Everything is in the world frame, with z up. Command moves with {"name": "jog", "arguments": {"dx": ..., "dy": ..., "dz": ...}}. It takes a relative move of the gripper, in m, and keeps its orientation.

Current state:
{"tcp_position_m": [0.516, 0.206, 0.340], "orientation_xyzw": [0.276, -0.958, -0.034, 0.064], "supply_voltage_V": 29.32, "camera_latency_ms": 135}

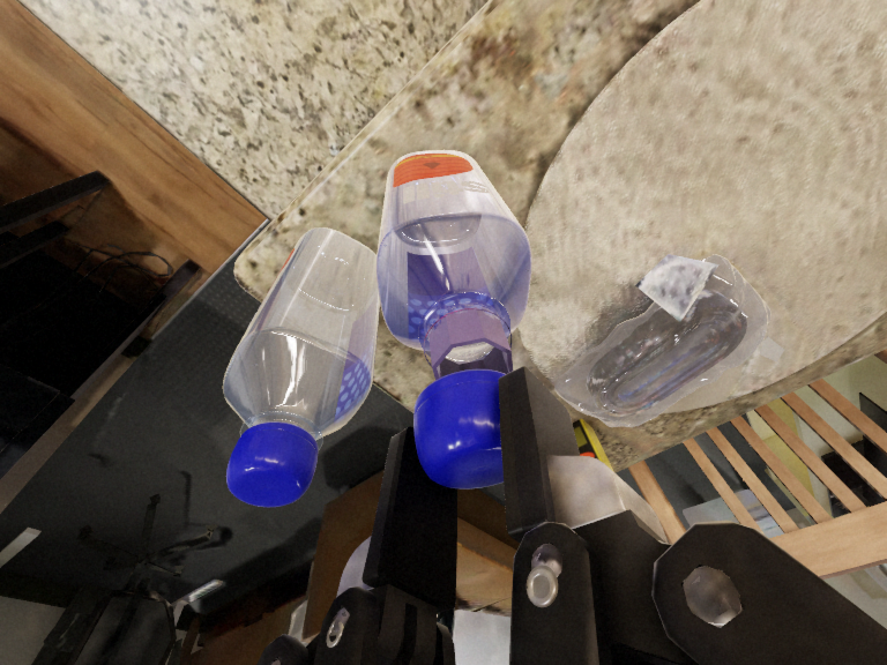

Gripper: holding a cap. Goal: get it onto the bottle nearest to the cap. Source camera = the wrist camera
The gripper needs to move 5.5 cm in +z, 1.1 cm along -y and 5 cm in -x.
{"name": "jog", "arguments": {"dx": -0.050, "dy": -0.011, "dz": 0.055}}

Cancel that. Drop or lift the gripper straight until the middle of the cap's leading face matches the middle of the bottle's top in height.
{"name": "jog", "arguments": {"dx": 0.000, "dy": 0.000, "dz": -0.012}}
